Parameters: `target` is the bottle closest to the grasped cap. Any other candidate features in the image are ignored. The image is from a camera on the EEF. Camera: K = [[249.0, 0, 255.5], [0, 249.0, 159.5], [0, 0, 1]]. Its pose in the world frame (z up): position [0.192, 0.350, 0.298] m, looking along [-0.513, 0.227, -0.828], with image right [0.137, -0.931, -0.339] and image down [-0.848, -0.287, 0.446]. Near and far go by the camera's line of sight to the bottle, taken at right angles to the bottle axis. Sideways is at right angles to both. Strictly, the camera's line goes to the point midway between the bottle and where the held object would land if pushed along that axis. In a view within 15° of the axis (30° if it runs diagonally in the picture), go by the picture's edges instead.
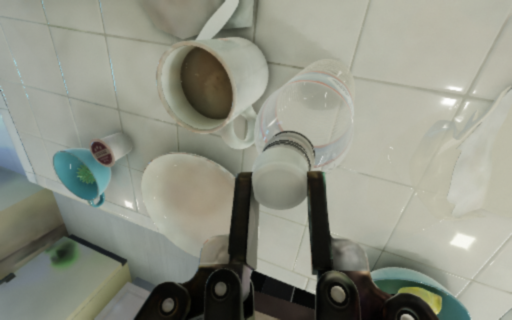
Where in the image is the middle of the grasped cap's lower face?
(279, 171)
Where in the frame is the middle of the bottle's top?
(282, 168)
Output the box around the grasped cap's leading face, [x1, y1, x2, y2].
[252, 147, 308, 193]
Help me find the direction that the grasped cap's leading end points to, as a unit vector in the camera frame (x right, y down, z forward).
[0.11, -0.53, 0.84]
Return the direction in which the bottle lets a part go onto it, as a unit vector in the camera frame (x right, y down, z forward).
[0.34, -0.45, 0.83]
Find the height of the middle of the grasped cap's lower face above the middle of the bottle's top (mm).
5.2
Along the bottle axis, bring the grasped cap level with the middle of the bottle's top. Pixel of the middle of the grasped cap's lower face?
(282, 166)
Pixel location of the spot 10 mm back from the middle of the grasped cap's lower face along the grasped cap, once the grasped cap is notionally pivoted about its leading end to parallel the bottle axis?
(273, 182)
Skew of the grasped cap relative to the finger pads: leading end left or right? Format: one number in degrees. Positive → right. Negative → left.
-1
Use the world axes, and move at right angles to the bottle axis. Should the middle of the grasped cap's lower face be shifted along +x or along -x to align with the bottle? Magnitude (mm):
1.5 mm -x
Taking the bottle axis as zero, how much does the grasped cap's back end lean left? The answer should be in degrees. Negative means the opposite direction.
-14
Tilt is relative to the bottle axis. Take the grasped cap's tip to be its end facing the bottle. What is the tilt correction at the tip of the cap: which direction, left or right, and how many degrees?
Right, 14°
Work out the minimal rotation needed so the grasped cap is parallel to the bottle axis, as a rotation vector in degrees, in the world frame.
[-14, 2, 0]
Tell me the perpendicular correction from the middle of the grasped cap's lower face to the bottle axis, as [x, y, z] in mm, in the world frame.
[-1.5, -0.1, 0.0]
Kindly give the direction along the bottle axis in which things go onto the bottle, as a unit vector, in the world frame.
[0.00, 0.00, -1.00]
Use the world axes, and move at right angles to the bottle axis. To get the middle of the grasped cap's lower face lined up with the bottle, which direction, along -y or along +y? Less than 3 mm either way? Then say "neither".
neither
